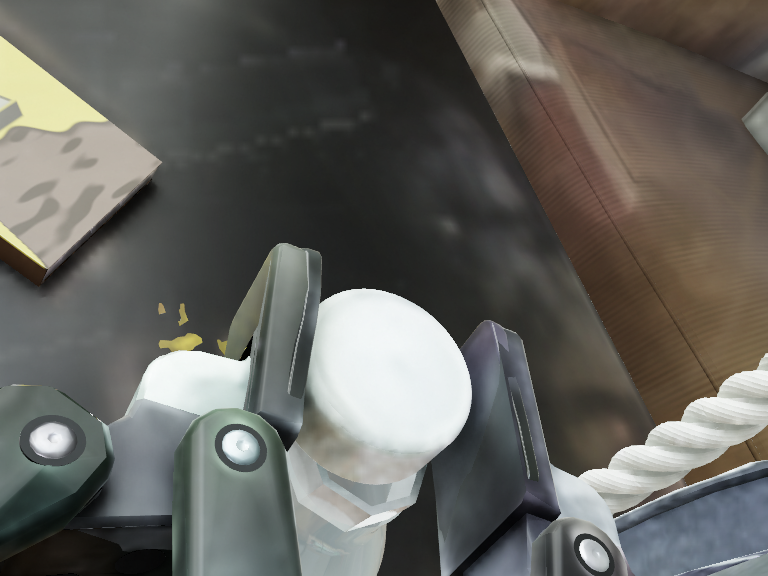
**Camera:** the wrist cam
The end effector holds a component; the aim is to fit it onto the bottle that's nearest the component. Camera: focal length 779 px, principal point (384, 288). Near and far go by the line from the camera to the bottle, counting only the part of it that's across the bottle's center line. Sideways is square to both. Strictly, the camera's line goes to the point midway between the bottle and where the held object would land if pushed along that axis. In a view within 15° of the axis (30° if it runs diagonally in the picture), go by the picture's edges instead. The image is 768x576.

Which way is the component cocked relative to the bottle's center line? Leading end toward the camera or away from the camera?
Away
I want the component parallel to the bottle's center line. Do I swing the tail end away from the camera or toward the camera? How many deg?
Away, 5°
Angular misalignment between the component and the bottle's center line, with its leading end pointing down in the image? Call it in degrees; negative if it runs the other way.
6
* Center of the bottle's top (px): (369, 443)
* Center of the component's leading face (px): (360, 399)
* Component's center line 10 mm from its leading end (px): (386, 369)
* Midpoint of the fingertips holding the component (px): (379, 325)
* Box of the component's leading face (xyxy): [274, 323, 439, 485]
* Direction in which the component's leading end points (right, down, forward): [-0.43, 0.57, 0.70]
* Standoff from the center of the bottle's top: 0.0038 m
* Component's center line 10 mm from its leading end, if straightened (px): (394, 372)
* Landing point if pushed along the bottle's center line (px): (348, 409)
